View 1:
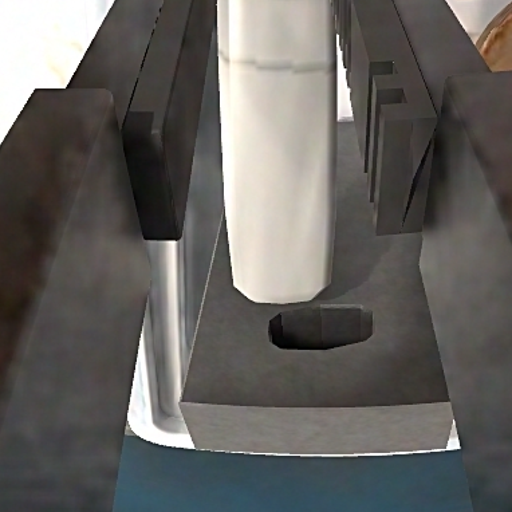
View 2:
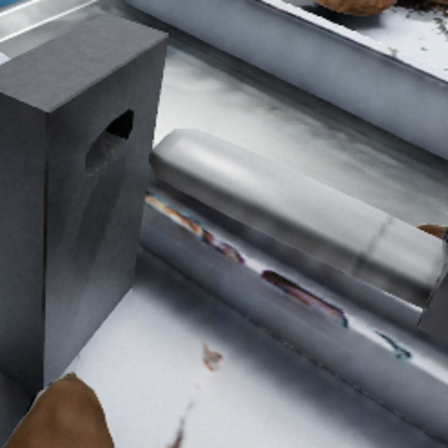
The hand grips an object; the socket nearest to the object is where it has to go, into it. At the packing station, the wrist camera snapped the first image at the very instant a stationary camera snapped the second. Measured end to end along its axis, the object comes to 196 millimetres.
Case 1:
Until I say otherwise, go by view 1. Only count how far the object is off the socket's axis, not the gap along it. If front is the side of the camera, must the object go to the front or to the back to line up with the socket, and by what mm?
To the front, 1 mm.
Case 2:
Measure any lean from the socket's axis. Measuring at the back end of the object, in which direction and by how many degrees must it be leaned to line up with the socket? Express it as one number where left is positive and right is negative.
+4°
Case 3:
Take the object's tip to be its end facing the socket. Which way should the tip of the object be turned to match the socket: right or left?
Right
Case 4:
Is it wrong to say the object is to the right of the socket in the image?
Yes
